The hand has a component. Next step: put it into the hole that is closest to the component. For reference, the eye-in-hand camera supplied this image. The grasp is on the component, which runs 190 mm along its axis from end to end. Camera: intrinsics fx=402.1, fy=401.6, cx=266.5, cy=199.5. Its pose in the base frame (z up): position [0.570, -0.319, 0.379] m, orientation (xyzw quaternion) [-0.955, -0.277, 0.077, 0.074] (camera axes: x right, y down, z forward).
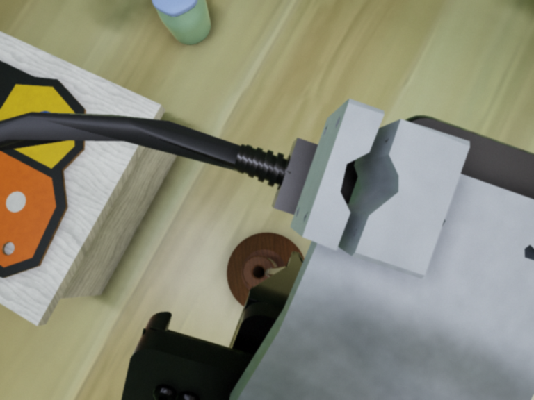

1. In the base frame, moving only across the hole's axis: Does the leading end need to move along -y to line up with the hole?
yes

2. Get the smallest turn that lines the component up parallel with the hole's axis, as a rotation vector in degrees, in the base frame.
[7, -11, 0]

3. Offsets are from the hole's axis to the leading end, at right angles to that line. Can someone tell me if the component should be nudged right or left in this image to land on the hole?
It should be nudged left.

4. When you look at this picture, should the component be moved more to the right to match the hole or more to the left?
left

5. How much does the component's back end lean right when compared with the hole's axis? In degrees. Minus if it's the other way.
12.8

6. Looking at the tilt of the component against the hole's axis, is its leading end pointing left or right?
left

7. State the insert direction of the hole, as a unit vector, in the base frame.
[0.00, 0.00, -1.00]

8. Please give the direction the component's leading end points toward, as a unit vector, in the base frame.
[-0.19, -0.12, -0.98]
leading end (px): (269,272)
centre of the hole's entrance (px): (258,271)
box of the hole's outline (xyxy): [251, 265, 264, 278]
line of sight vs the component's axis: 7.0°
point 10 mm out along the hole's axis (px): (256,271)
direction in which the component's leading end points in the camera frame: [-0.12, 0.18, 0.98]
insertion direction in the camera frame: [0.11, 0.18, 0.98]
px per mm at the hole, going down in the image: 1.3

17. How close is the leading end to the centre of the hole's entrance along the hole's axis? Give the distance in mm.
Hard to tell from nearly end-on: probably 0 to 9 mm. A side view would help.
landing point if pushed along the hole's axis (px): (269,272)
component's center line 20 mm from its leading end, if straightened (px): (266,272)
